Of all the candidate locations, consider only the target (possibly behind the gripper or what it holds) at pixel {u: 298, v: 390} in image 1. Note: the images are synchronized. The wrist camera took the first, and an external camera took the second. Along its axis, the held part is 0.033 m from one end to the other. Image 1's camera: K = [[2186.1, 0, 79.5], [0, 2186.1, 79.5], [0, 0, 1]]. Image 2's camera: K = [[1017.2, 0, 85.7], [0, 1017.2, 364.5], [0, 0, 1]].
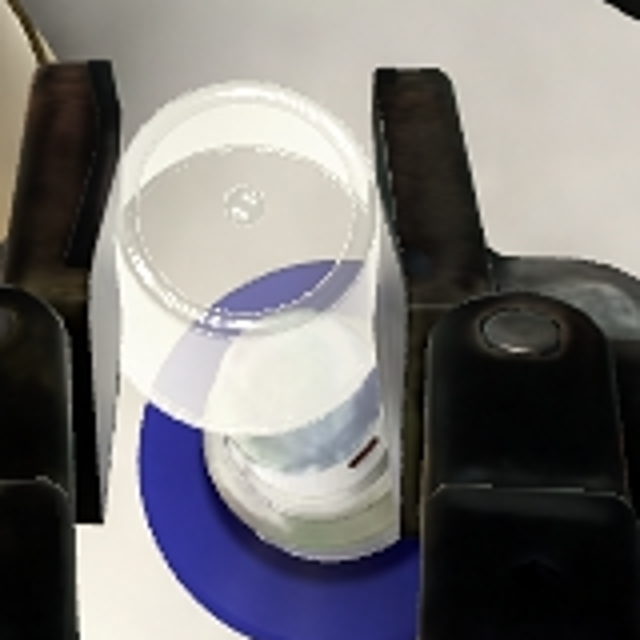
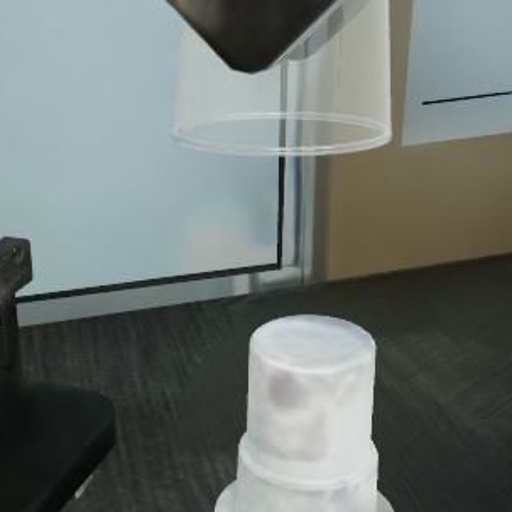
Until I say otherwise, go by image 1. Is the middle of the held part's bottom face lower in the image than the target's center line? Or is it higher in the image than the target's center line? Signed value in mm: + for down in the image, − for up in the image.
-5
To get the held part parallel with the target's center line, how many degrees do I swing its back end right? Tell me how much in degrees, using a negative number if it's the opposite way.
-6
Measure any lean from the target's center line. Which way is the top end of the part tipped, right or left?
It's tipped right.
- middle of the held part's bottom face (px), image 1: [245, 287]
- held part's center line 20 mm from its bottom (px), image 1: [244, 240]
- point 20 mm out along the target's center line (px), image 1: [280, 359]
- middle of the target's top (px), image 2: [312, 340]
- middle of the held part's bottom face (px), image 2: [279, 135]
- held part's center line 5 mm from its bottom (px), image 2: [280, 95]
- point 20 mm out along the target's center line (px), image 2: [319, 204]
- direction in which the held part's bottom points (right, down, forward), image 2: [0.03, 0.92, 0.38]
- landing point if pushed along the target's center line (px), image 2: [273, 344]
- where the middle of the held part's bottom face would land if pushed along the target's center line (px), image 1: [275, 343]
